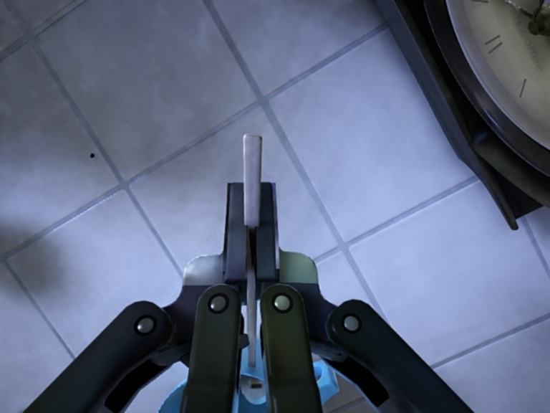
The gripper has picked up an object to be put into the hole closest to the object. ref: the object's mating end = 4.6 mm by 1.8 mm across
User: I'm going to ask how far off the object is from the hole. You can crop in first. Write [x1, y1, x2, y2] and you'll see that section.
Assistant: [210, 310, 310, 410]
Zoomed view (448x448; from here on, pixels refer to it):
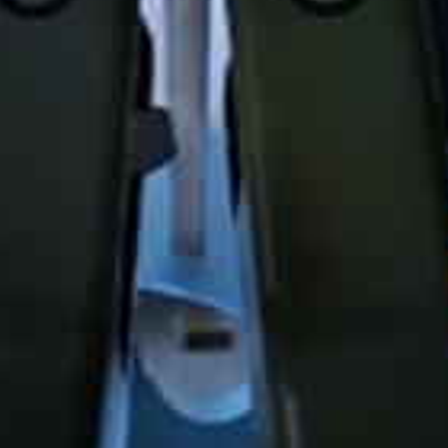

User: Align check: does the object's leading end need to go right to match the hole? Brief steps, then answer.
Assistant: Leading end at [187, 254], hole at [203, 329]
Gap along the axis ≈ 21.9 mm
Pushed straight in, it lands at [197, 282]
Its miss has a component of 6.5 px left
Scale that way ≈ 7.01 px/mm
Offset = 6.5 / 7.01 = 0.9 mm
Final answer: Yes

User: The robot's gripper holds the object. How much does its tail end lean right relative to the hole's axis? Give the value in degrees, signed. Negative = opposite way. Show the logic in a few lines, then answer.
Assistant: Leading end at [187, 254]
50 mm back along its center line: [188, 107]
If it were straight, that would be at [154, 168]
The difference has a component of 30.9 px right
At about 9.13 px/mm, that's 30.9 / 9.13 = 3.4 mm
Its tail end leans asin(3.4 / 50) = 4° that way, so its leading end points left
Final answer: 4

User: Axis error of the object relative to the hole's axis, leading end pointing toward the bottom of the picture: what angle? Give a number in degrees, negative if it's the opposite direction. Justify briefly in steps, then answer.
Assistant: Leading end at [187, 254]
50 mm back along its center line: [188, 107]
If it were straight, that would be at [154, 168]
The difference has a component of 62.3 px toward the top of the picture
At about 9.44 px/mm, that's 62.3 / 9.44 = 6.6 mm
Its tail end leans asin(6.6 / 50) = 8° that way, so its leading end points toward the bottom of the picture
Final answer: 8

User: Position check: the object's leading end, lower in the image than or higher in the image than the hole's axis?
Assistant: Higher

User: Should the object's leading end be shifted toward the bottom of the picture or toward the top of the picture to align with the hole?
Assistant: Down
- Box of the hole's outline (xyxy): [174, 308, 232, 352]
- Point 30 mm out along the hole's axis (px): [188, 295]
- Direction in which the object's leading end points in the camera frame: [-0.05, 0.64, 0.77]
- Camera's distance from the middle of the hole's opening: 26.8 cm
